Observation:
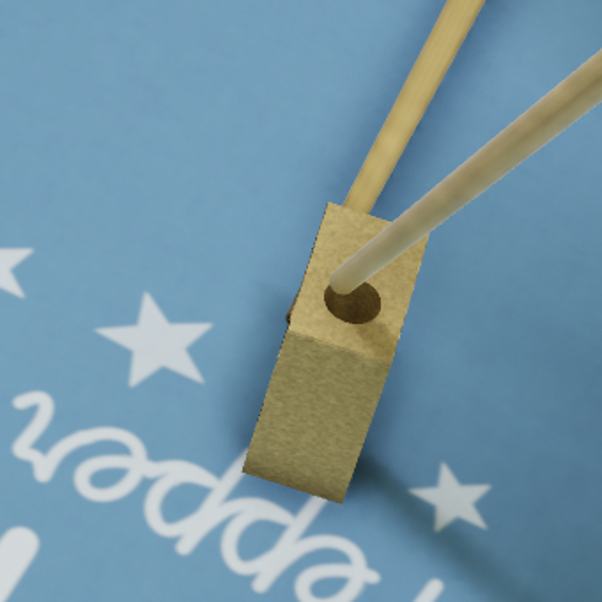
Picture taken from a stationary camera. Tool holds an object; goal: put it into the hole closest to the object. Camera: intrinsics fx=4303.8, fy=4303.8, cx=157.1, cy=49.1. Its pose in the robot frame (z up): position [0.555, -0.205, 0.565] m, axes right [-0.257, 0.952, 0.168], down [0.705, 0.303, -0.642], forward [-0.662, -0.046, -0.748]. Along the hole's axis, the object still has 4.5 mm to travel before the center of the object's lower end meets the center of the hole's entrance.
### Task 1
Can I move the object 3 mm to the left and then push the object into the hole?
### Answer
Not yet. That move goes the wrong way. Tilt the object's rear end 13° to the left and 19° further from the camera, pivoting on its bottom. Move the object 3 mm to the right. Then guide it straight in.
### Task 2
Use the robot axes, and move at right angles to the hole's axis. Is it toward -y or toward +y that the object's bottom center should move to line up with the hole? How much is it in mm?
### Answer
+y, 3 mm
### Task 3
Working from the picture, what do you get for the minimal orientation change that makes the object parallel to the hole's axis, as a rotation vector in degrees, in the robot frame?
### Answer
[12, -19, 0]
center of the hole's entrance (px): (352, 300)
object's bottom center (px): (341, 282)
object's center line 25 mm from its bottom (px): (392, 241)
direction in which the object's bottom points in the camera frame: [-0.27, 0.30, 0.92]
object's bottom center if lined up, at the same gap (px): (358, 283)
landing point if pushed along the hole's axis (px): (335, 299)
